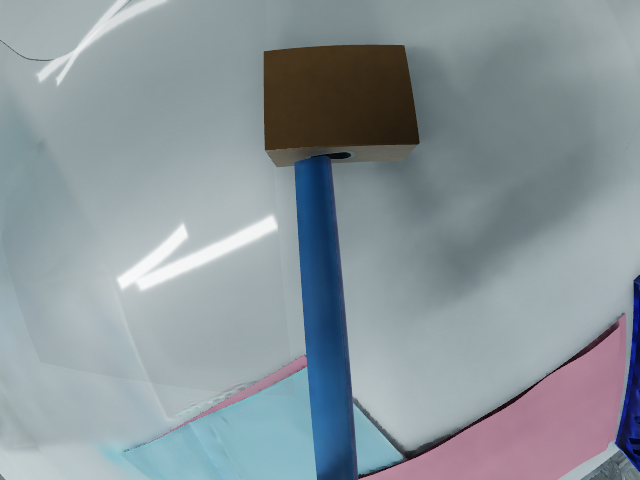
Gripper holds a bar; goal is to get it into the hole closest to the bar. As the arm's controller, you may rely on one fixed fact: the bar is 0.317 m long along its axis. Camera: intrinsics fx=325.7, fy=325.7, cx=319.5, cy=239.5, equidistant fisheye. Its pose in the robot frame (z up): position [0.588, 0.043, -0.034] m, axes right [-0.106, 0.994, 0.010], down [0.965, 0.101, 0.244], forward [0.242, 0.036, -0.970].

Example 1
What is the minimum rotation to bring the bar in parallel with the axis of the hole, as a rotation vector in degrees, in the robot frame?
[-2, 15, -1]
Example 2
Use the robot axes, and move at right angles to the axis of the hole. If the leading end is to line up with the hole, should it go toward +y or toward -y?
+y
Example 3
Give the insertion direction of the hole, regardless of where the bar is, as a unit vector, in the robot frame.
[-0.96, -0.16, -0.25]
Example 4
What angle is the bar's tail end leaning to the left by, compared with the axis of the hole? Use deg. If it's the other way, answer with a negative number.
-1
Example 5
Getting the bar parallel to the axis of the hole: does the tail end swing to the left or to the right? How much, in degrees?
1° left
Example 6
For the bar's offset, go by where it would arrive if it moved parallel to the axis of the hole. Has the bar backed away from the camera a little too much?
No
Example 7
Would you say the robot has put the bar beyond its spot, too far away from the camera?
No
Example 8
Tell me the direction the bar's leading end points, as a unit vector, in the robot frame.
[-0.85, -0.16, -0.50]
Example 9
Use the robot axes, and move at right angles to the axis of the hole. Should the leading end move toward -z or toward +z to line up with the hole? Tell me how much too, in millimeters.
5.1 mm -z
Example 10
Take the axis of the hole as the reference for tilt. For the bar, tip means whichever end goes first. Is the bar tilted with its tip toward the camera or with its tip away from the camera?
It's tilted 15° with its tip away from the camera.
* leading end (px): x=312, y=162
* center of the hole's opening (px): x=330, y=156
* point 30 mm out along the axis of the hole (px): x=336, y=236
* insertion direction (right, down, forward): [-0.06, -1.00, 0.00]
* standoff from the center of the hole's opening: 3.1 mm
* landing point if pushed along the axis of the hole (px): x=312, y=153
